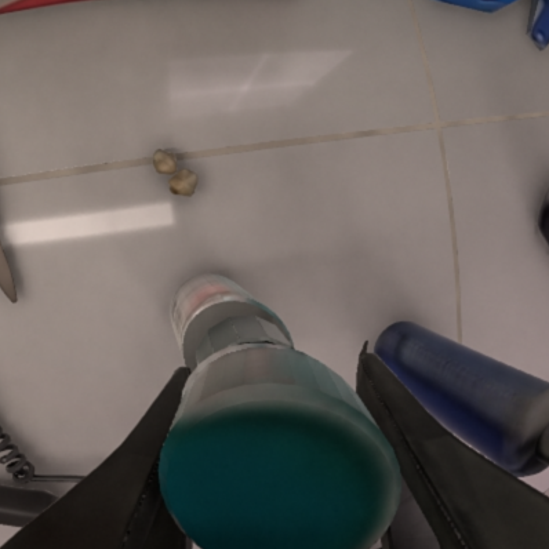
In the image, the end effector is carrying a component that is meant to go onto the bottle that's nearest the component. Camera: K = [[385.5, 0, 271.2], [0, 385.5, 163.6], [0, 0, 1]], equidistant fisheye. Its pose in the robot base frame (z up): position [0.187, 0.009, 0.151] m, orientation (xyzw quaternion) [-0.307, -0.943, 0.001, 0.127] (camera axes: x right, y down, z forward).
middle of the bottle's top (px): (255, 385)
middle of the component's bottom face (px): (273, 438)
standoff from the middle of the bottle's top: 32.9 mm
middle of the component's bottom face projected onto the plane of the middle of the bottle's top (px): (243, 371)

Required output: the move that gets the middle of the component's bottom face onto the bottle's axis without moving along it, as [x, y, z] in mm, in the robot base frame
[0.3, 5.7, 0.0]

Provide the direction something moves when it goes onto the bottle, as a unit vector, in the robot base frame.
[0.00, 0.00, -1.00]

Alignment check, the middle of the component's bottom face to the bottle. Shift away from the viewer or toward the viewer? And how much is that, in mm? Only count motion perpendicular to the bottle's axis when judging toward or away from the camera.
away, 5.6 mm

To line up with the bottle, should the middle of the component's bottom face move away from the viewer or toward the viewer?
away

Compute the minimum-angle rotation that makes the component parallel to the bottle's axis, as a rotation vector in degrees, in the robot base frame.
[-14, -9, 0]

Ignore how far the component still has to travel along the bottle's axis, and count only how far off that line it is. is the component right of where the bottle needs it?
no

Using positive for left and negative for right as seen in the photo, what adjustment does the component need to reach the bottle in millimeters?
-1.4 mm

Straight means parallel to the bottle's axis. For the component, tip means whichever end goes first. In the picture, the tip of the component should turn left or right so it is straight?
left

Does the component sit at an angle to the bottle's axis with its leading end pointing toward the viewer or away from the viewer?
away

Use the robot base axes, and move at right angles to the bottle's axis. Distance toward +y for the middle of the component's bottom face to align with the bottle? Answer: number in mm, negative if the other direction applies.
5.7
